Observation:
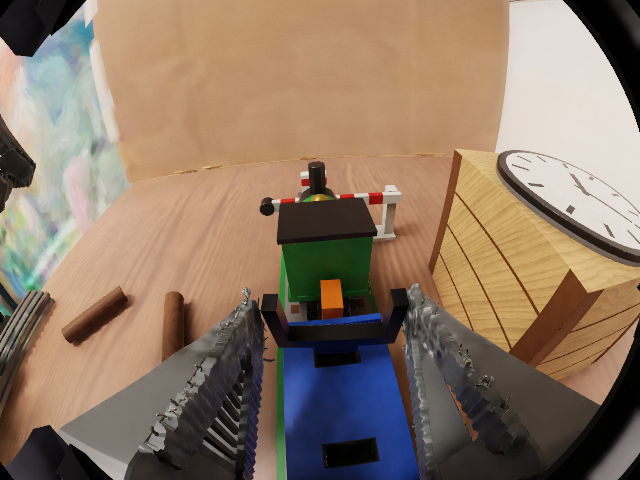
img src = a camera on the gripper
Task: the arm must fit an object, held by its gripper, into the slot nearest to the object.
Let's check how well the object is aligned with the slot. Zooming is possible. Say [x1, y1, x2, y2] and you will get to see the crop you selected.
[270, 240, 410, 380]
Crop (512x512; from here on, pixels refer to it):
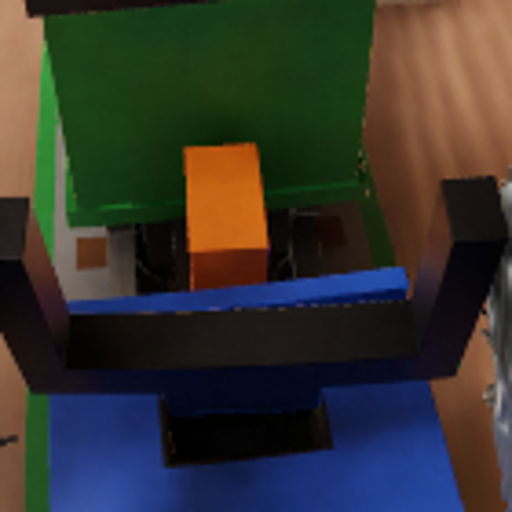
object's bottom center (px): [243, 391]
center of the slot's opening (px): [244, 423]
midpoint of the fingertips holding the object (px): [238, 265]
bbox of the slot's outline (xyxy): [165, 385, 325, 461]
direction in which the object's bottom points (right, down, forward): [0.07, 0.72, 0.70]
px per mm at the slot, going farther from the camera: 6.0
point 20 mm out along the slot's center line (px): [244, 351]
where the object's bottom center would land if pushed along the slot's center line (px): [243, 423]

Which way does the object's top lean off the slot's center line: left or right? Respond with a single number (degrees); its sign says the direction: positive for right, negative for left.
-1

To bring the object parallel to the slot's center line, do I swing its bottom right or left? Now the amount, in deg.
left, 1°

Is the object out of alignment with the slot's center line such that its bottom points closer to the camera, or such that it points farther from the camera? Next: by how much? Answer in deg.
farther, 7°

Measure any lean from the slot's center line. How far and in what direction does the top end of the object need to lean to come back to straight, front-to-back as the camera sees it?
7° away from the camera

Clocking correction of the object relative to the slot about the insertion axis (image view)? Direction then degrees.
CCW 5 deg

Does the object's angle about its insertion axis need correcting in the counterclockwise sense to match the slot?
Yes.

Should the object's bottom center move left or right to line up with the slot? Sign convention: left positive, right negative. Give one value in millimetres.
0
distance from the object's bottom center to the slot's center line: 0 mm
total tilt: 7°
